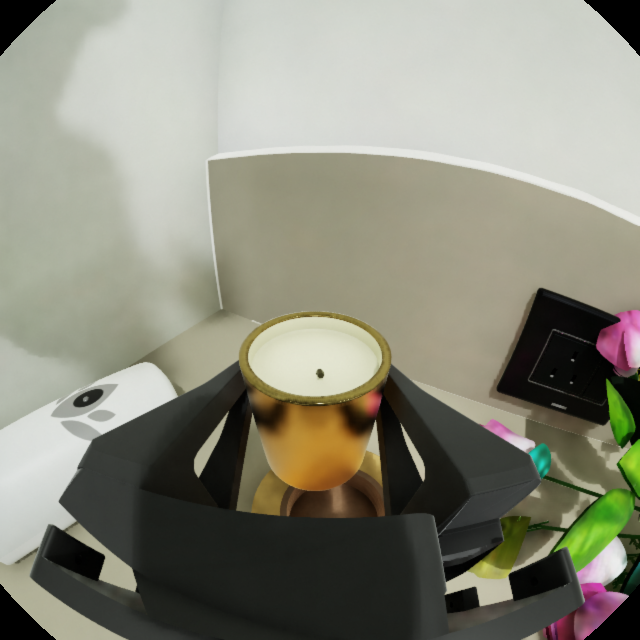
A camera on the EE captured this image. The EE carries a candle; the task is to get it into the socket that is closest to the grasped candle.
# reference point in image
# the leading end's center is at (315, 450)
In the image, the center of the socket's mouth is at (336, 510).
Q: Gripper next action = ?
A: Move the candle 13.4 mm to the right and 20.4 mm nearer to the camera. Then guide it straight in.

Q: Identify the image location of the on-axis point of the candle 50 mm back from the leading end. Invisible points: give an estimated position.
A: (315, 374)

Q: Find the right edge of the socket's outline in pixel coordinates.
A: (384, 512)

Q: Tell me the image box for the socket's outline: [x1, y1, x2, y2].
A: [286, 470, 384, 555]

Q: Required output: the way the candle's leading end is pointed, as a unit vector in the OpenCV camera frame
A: [-0.01, 0.86, 0.51]

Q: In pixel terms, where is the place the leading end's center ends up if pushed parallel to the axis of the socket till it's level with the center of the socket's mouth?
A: (314, 475)
